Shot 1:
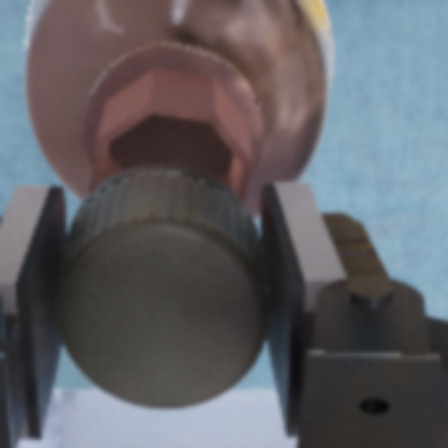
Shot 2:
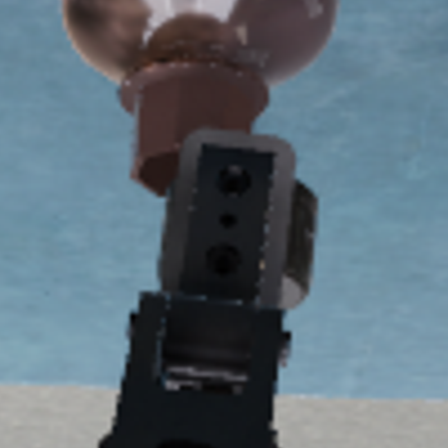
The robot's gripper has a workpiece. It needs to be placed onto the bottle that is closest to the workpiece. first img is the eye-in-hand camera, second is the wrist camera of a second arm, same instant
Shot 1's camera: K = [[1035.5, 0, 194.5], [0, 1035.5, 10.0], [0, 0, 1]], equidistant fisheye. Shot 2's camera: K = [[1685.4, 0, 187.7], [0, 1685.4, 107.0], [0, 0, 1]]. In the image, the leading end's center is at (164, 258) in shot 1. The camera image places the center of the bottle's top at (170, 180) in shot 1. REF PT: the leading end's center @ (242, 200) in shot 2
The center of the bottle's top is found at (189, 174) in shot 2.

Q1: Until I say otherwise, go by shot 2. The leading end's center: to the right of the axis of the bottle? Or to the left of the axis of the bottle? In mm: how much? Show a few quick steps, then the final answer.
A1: Leading end at (242, 200), bottle at (189, 174)
Gap along the axis ≈ 4.8 mm
Pushed straight on, it lands at (242, 179)
Its miss has a component of 52.9 px right
Scale that way ≈ 4.93 px/mm
Offset = 52.9 / 4.93 = 10.7 mm
Answer: 10.7 mm right
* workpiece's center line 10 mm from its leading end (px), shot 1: (163, 289)
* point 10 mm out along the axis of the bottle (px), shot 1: (168, 210)
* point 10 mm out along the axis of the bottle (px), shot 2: (187, 219)
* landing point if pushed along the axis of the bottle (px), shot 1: (165, 243)
